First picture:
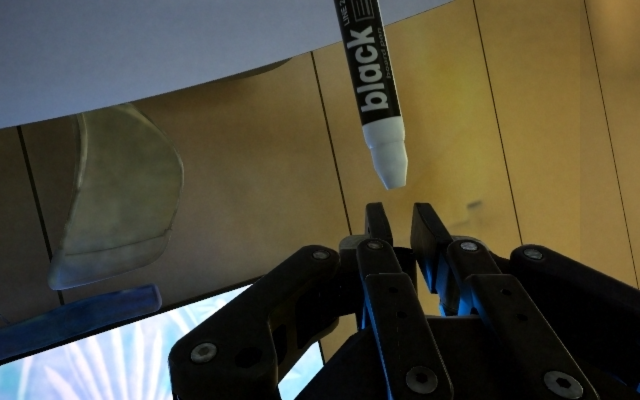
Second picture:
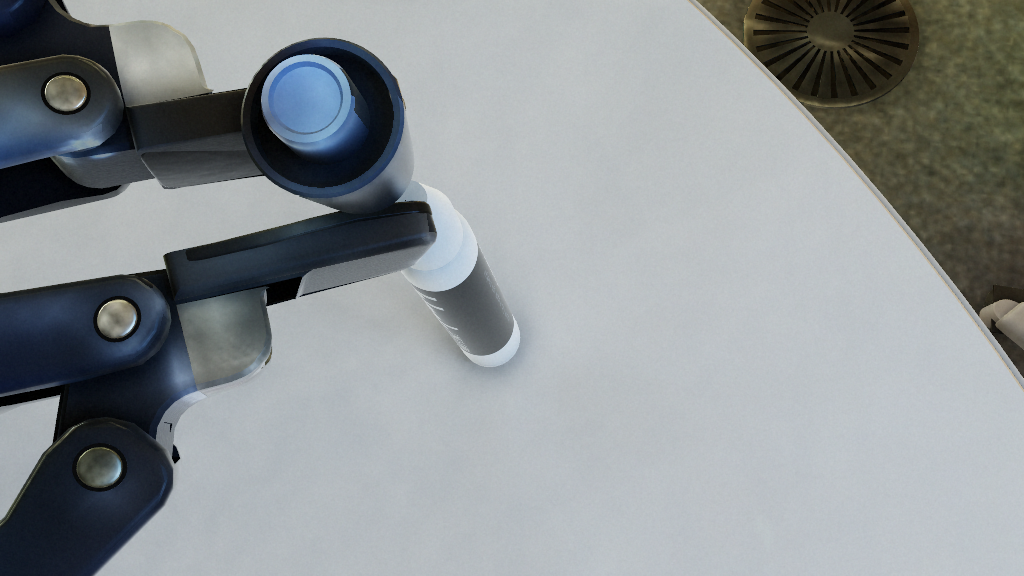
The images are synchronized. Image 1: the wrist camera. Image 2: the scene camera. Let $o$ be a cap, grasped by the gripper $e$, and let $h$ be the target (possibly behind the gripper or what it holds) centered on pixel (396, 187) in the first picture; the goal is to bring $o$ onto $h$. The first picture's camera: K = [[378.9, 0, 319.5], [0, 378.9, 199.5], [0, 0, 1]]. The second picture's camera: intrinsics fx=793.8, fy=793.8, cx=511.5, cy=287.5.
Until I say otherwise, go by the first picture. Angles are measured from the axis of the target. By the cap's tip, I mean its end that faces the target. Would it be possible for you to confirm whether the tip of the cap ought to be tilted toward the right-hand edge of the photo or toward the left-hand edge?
It ought to be tilted toward the left-hand edge.

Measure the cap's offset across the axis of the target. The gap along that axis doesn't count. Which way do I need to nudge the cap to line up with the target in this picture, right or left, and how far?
Right, 4.9 mm

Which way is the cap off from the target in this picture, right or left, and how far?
Left, 4.9 mm

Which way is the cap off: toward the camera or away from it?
Toward the camera, 1.8 mm.
